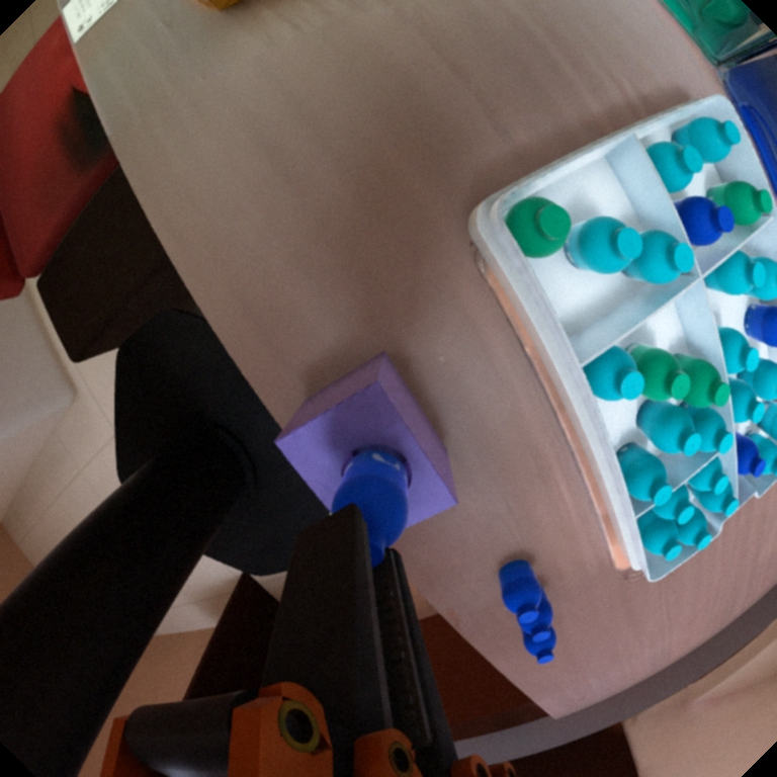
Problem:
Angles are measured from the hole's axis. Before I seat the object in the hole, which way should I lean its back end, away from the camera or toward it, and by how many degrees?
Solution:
Toward the camera, by 2.8 degrees.
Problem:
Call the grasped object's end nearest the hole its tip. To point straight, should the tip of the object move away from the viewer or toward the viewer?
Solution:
away
